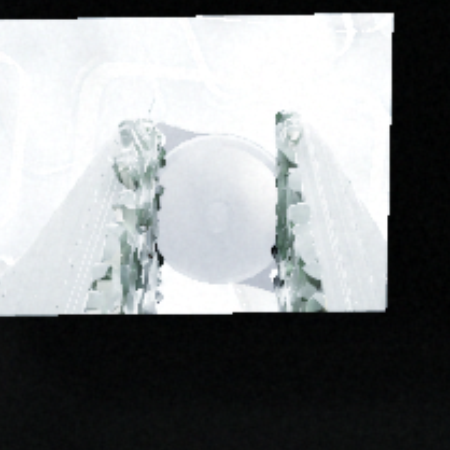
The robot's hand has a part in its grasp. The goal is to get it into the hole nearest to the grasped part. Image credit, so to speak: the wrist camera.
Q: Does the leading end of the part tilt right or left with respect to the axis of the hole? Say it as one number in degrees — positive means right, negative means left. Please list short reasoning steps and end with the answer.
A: Leading end at (218, 204)
10 mm back along its center line: (217, 219)
If it were straight, that would be at (211, 207)
The difference has a component of 6.2 px right
At about 8.4 px/mm, that's 6.2 / 8.4 = 0.7 mm
Its back end leans asin(0.7 / 10) = 4° that way, so its leading end points left
Answer: -4
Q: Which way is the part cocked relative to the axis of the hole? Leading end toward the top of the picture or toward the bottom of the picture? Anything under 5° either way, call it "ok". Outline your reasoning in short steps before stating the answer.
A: Leading end at (218, 204)
10 mm back along its center line: (217, 219)
If it were straight, that would be at (211, 207)
The difference has a component of 11.7 px toward the bottom of the picture
At about 8.46 px/mm, that's 11.7 / 8.46 = 1.4 mm
Its back end leans asin(1.4 / 10) = 8° that way, so its leading end points toward the top of the picture
Answer: Up
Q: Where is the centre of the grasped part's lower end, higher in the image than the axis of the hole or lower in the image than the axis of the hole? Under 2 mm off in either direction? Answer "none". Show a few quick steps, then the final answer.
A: Leading end at (218, 204), hole at (224, 169)
Gap along the axis ≈ 5.7 mm
Pushed straight in, it lands at (221, 203)
Its miss has a component of 33.4 px toward the bottom of the picture
Scale that way ≈ 7.53 px/mm
Offset = 33.4 / 7.53 = 4.4 mm
Answer: Lower
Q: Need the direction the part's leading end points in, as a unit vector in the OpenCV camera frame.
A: [0.00, -0.09, 1.00]
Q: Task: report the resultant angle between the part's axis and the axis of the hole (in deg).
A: 9
